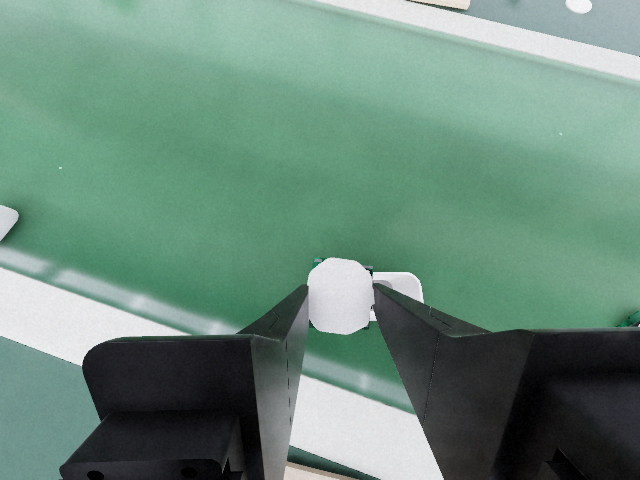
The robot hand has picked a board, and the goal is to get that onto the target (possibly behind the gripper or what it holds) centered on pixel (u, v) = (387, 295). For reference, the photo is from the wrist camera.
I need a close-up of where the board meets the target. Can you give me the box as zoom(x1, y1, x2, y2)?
zoom(190, 200, 470, 480)
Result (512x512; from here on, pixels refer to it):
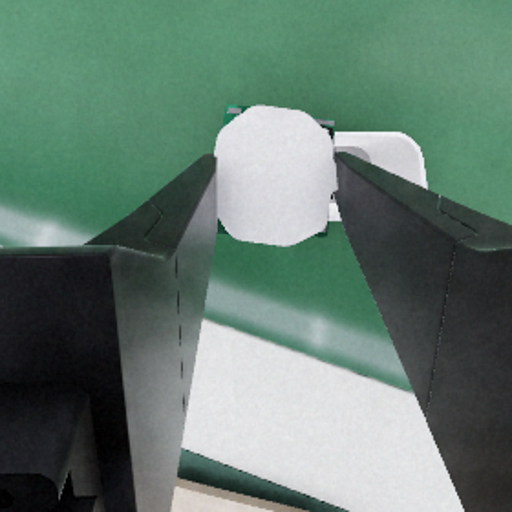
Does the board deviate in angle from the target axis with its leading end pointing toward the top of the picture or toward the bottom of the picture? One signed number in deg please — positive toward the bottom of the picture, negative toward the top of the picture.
-1
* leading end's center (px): [273, 172]
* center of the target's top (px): [360, 174]
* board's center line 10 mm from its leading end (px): [278, 172]
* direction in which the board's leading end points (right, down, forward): [-0.04, 0.25, 0.97]
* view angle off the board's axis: 8°
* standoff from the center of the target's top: 3.6 mm
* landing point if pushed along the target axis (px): [272, 172]
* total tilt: 1°
